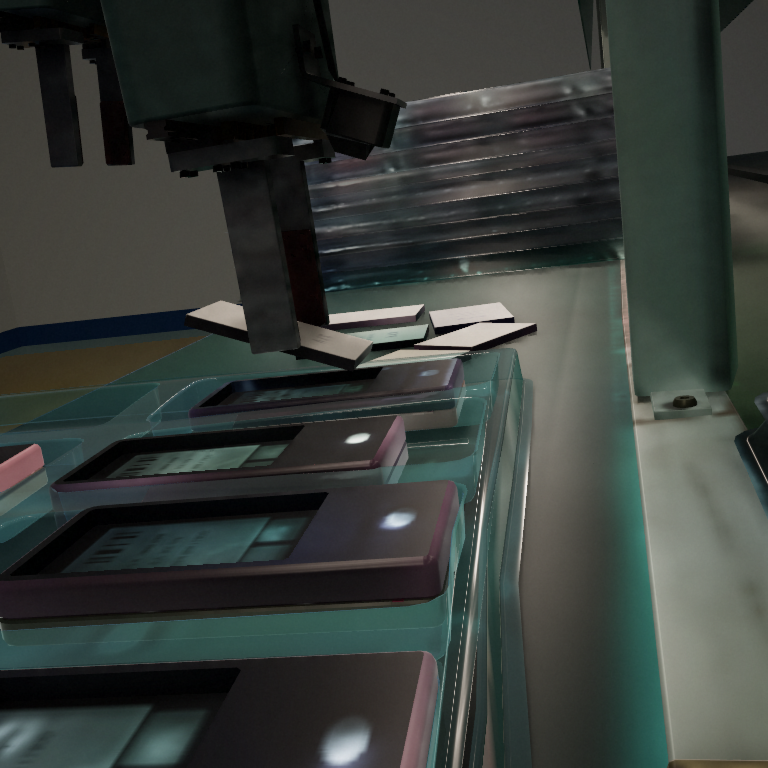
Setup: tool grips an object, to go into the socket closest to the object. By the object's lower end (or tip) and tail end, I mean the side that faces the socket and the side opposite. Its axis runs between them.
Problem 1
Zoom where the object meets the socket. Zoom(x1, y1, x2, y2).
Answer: zoom(130, 150, 450, 470)
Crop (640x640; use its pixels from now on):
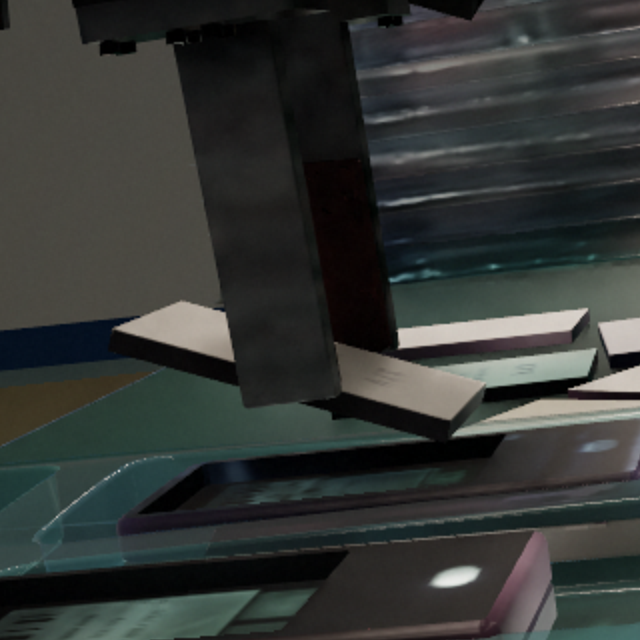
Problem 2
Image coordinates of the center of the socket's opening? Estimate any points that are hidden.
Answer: (328, 473)
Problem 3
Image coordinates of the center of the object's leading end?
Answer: (303, 378)
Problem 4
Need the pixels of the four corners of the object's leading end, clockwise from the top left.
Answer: (107, 351), (177, 321), (481, 403), (445, 443)
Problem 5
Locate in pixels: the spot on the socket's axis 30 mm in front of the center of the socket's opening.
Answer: (305, 330)
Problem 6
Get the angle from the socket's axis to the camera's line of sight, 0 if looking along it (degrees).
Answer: 78
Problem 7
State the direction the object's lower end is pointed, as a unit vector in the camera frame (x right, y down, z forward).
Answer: [-0.23, 0.94, 0.24]
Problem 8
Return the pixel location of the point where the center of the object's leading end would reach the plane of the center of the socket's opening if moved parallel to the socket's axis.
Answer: (319, 484)
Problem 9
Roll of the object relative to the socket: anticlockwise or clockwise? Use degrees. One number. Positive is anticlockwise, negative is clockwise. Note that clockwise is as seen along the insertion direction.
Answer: 0
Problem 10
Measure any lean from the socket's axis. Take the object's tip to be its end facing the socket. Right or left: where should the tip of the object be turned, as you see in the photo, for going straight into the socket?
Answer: right
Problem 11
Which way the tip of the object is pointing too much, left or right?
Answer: It points too much to the left.
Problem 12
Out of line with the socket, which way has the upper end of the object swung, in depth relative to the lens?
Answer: Toward the lens
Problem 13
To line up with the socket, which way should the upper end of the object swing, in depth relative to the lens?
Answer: Away from the lens
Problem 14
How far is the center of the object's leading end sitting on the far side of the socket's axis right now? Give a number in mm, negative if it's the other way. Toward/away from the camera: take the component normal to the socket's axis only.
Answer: -10
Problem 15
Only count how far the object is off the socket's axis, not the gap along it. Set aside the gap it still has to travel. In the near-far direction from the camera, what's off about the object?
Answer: It's too near the camera.
